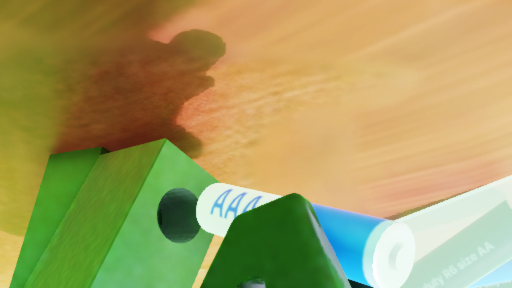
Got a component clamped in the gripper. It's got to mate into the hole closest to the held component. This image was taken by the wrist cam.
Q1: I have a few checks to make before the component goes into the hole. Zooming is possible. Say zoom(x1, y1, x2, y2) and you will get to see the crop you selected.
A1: zoom(80, 118, 250, 288)
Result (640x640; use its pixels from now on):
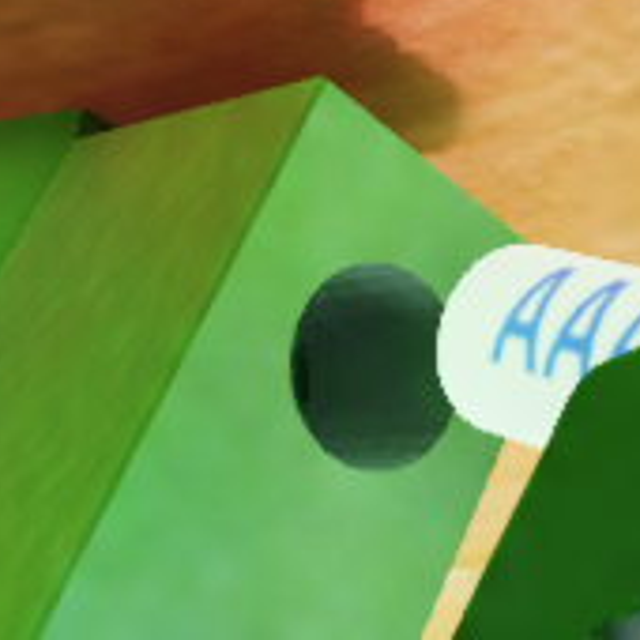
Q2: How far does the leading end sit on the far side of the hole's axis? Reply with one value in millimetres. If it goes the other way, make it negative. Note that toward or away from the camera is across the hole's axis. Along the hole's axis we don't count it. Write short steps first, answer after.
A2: Leading end at [510, 337], hole at [378, 366]
Gap along the axis ≈ 17.8 mm
Pushed straight in, it lands at [319, 356]
Its miss has a component of 57.3 px towards the camera
Scale that way ≈ 13.63 px/mm
Offset = 57.3 / 13.63 = 4.2 mm
Answer: -4.2
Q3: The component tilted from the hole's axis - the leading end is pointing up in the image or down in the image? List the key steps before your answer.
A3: Leading end at [510, 337]
10 mm back along its center line: [628, 370]
If it were straight, that would be at [636, 324]
The difference has a component of 44.7 px down in the image
At about 19.88 px/mm, that's 44.7 / 19.88 = 2.2 mm
Its back end leans asin(2.2 / 10) = 13° that way, so its leading end points up in the image
Answer: Up
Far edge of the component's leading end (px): [585, 331]
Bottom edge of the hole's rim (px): [387, 472]
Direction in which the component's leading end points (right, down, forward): [-0.65, -0.08, 0.76]
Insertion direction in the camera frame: [-0.69, 0.14, 0.71]
